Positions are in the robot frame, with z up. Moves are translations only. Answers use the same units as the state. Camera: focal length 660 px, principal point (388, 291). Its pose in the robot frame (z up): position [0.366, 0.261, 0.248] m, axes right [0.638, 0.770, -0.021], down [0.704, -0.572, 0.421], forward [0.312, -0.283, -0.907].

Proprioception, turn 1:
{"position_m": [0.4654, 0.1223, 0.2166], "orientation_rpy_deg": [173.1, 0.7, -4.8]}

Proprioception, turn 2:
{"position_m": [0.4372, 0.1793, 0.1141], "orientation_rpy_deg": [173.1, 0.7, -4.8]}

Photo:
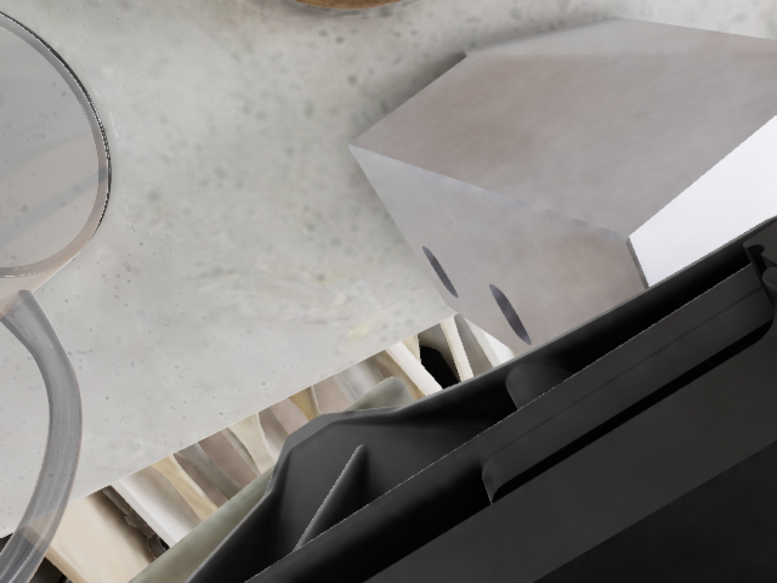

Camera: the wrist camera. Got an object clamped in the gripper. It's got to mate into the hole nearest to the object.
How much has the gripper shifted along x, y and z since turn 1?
[-0.0282, 0.0570, -0.1025]

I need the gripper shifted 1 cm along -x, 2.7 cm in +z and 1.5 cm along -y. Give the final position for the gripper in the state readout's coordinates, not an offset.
[0.4272, 0.1643, 0.1411]
